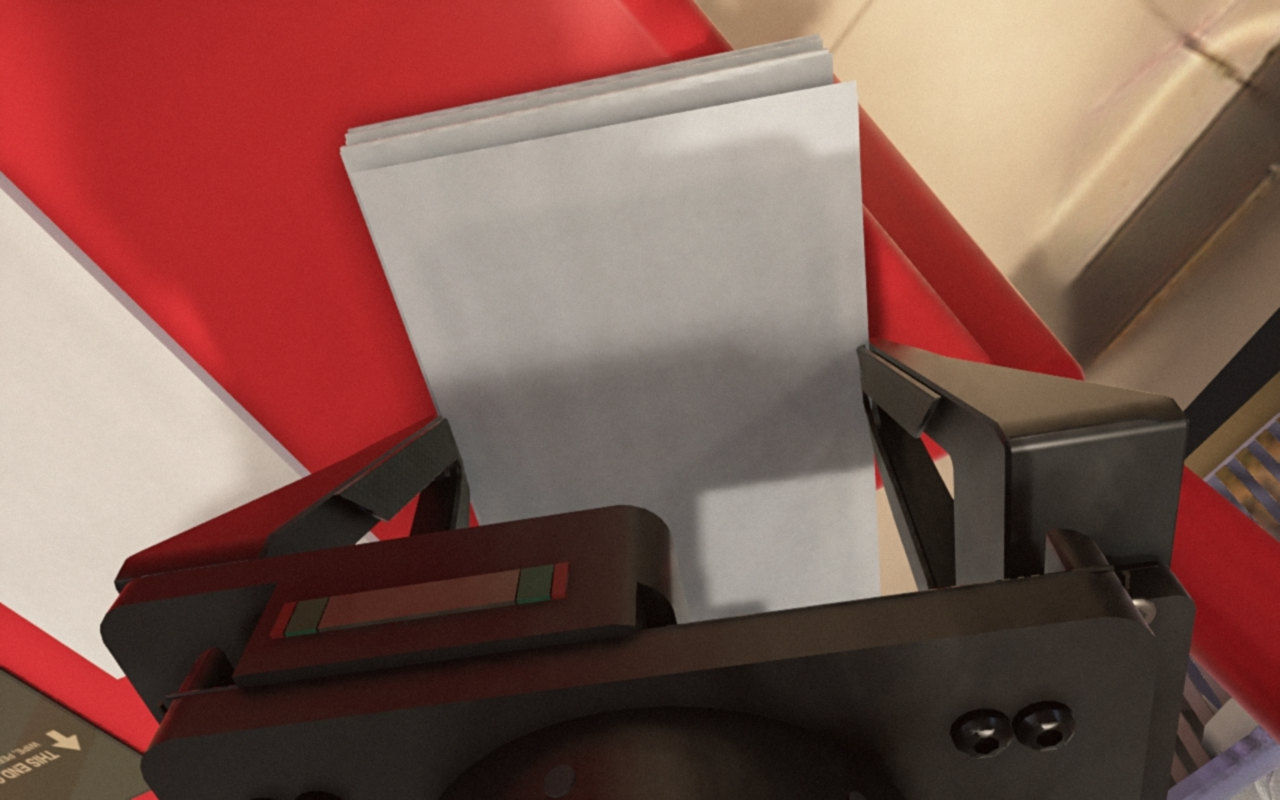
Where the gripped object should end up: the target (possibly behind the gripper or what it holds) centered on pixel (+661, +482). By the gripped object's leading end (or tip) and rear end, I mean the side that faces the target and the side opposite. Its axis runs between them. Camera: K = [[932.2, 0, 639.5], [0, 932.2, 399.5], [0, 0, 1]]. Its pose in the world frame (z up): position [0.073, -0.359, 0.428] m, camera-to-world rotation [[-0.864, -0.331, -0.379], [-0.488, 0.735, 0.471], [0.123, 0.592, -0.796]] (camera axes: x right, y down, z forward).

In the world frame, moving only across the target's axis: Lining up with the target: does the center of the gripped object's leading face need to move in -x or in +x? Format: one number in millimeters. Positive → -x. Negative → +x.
-5.0
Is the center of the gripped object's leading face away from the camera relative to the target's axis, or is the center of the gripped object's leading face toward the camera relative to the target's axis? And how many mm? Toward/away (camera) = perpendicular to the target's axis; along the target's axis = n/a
Away, 6.0 mm
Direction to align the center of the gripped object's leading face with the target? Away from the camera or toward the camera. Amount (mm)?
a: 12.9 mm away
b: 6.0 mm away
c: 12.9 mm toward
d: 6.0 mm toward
d
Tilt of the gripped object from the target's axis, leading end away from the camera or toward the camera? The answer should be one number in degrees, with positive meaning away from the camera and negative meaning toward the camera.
+3
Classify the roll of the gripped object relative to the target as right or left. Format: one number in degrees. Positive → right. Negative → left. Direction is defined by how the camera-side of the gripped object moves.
0
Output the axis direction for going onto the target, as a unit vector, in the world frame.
[0.00, 0.00, -1.00]
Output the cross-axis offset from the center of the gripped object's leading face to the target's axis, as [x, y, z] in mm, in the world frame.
[5.0, -3.6, 0.0]
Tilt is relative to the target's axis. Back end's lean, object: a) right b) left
b
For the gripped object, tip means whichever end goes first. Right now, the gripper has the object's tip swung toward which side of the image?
Right
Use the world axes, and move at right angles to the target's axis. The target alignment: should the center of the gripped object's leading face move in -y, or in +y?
-y
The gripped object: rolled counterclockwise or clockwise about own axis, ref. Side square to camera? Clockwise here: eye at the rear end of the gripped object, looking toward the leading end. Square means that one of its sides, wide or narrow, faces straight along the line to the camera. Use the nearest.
Counterclockwise
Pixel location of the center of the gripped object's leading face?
(678, 527)
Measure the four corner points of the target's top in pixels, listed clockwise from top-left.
(336, 152), (836, 51), (854, 679), (557, 739)
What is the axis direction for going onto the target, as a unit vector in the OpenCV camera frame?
[-0.12, -0.59, 0.80]
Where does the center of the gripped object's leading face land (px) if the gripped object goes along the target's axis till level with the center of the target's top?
(672, 500)
